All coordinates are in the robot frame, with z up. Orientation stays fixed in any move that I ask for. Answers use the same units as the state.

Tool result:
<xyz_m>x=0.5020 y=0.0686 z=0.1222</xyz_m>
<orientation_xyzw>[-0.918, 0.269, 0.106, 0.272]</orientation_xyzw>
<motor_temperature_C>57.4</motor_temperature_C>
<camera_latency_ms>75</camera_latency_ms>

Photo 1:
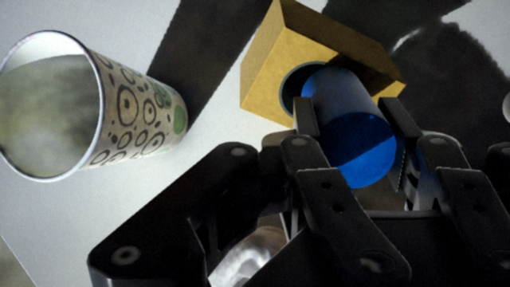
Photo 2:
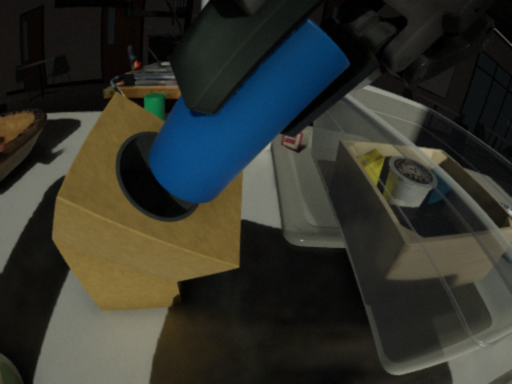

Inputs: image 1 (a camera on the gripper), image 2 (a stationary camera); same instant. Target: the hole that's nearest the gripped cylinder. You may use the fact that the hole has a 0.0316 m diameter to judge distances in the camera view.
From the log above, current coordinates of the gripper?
x=0.5020 y=0.0686 z=0.1222
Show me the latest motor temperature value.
57.4 C
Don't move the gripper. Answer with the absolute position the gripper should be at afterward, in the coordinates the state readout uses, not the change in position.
x=0.5020 y=0.0686 z=0.1222
